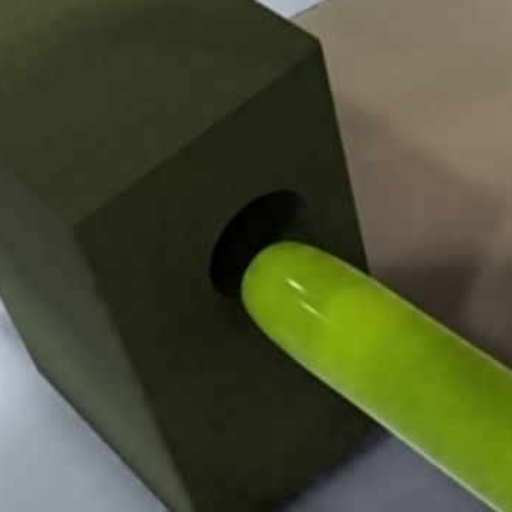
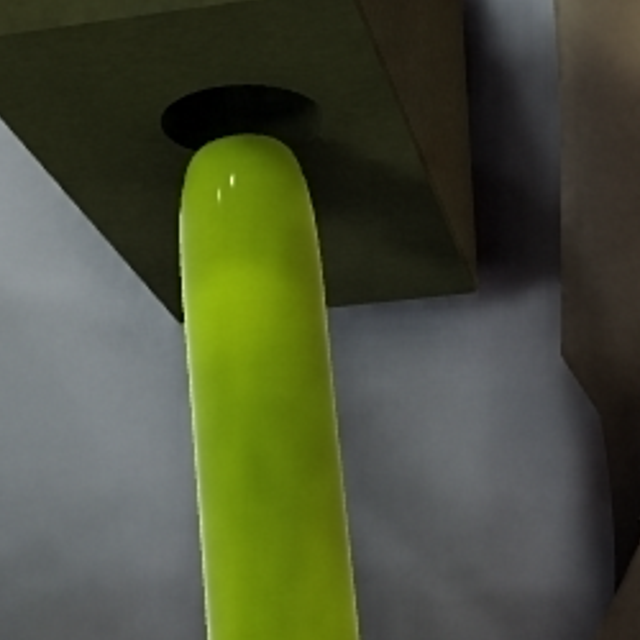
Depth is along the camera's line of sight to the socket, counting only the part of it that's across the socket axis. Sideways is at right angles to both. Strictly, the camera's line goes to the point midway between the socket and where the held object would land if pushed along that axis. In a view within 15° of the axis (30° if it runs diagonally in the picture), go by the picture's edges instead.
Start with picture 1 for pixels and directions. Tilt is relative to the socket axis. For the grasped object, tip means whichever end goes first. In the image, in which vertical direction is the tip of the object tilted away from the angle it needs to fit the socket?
Down
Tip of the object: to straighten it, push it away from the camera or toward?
Away
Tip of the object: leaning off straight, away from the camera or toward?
Toward
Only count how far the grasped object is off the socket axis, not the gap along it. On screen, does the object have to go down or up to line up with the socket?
Up
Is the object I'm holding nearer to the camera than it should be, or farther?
It's farther than it should be.
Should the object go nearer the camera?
Yes
